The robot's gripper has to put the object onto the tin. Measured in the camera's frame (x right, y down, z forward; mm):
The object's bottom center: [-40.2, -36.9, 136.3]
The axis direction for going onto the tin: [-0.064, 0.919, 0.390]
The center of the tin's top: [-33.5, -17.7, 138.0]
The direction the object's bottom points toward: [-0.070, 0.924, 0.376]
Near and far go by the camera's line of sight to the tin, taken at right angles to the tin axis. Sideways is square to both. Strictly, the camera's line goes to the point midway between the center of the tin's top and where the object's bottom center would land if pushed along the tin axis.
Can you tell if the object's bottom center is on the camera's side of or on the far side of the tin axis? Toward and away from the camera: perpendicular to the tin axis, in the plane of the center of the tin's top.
Far side
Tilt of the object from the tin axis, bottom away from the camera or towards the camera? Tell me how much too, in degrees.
Towards, 1°
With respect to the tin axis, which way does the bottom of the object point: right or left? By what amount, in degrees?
Left, 1°
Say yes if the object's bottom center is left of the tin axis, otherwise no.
Yes
